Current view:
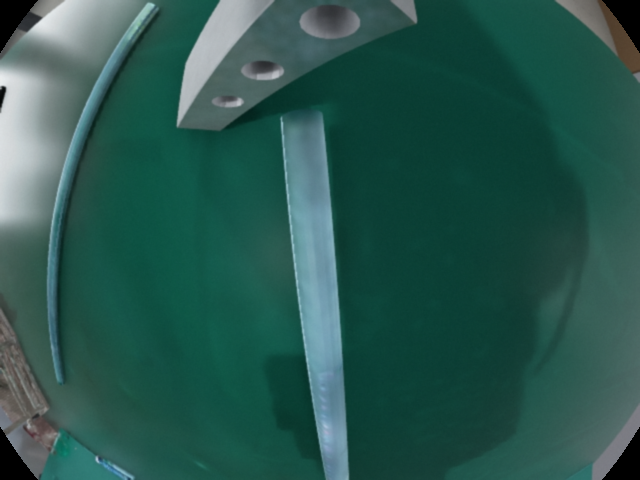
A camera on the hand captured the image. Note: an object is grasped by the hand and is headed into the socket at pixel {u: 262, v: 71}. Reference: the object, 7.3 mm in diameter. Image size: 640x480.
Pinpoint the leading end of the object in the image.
(301, 116)
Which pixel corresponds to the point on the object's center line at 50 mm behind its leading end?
(325, 370)
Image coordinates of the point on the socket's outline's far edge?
(263, 80)
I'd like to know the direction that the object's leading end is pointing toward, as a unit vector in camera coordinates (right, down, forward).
[-0.09, -0.98, -0.15]
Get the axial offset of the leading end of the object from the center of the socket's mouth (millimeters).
9.5 mm
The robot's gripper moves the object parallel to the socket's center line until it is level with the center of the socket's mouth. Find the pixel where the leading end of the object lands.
(303, 70)
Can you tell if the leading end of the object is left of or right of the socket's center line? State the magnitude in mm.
right, 7.6 mm
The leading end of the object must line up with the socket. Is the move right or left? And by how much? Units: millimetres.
left, 7.6 mm
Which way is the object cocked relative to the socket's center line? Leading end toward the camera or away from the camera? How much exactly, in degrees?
away, 1 deg
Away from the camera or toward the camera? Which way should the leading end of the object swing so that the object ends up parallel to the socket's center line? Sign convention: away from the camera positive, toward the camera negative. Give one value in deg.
-1
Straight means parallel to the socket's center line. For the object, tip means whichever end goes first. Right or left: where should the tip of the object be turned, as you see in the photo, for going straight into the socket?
right
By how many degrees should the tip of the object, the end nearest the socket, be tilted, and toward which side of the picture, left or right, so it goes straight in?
6° to the right
